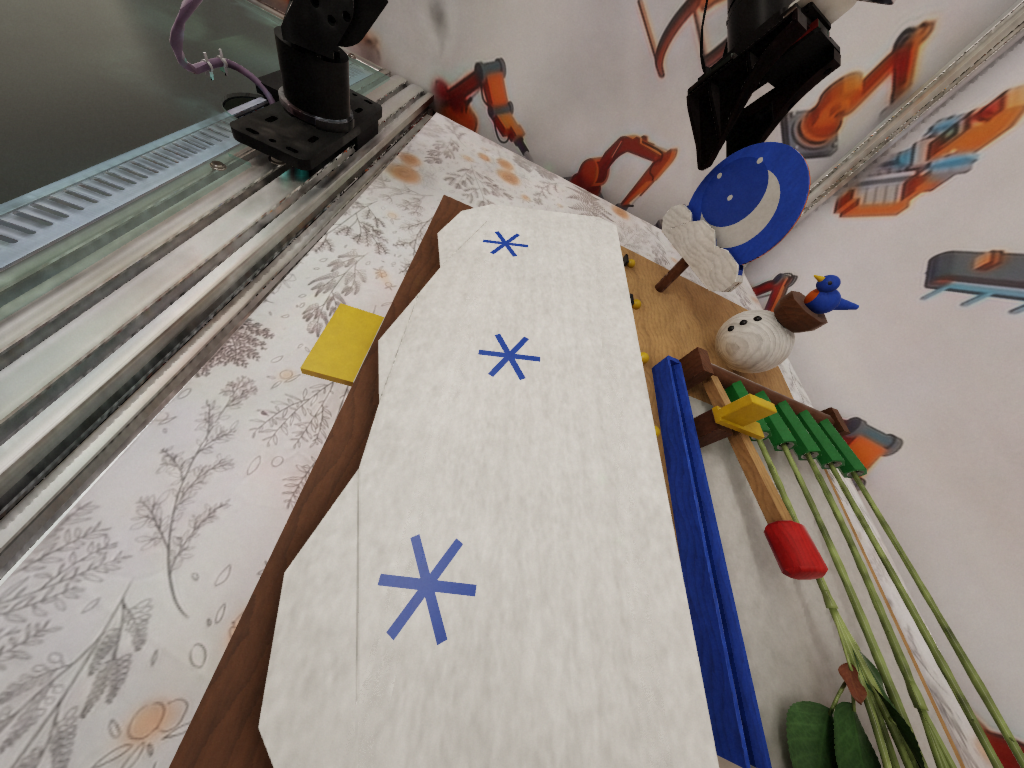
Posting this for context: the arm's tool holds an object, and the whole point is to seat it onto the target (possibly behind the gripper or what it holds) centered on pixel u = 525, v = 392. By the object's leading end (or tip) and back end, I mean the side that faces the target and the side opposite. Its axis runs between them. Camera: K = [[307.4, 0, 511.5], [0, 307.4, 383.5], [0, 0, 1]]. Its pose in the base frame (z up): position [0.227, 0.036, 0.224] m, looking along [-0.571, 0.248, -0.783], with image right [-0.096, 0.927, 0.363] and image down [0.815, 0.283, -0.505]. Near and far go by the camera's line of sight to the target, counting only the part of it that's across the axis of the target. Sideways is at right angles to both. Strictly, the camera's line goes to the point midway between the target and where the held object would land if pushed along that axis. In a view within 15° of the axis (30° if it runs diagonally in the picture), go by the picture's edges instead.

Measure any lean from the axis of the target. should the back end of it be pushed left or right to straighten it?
right
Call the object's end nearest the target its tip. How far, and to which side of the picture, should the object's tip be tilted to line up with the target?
16° to the left
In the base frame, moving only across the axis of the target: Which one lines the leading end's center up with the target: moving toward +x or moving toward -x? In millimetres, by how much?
-x, 1 mm
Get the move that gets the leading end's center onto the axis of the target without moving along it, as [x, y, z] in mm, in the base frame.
[-1.0, 17.8, 0.0]
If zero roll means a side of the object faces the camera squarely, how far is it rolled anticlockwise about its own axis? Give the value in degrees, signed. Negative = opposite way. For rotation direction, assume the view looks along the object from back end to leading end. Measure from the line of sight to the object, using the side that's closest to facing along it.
-1
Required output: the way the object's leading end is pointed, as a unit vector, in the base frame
[0.00, 0.30, -0.95]
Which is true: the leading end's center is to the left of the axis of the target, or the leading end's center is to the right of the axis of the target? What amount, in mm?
Left, 16 mm
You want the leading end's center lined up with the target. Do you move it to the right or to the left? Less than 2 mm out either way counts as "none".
Right
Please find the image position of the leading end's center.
(510, 362)
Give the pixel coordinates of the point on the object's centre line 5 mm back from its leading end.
(511, 355)
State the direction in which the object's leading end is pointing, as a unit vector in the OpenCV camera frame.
[-0.07, 0.56, 0.82]
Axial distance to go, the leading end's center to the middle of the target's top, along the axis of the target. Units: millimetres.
23 mm
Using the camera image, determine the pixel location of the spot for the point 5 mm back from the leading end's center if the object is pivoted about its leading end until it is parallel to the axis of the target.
(514, 356)
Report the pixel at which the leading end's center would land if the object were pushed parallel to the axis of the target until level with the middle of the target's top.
(496, 385)
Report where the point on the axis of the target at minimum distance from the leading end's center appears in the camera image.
(543, 371)
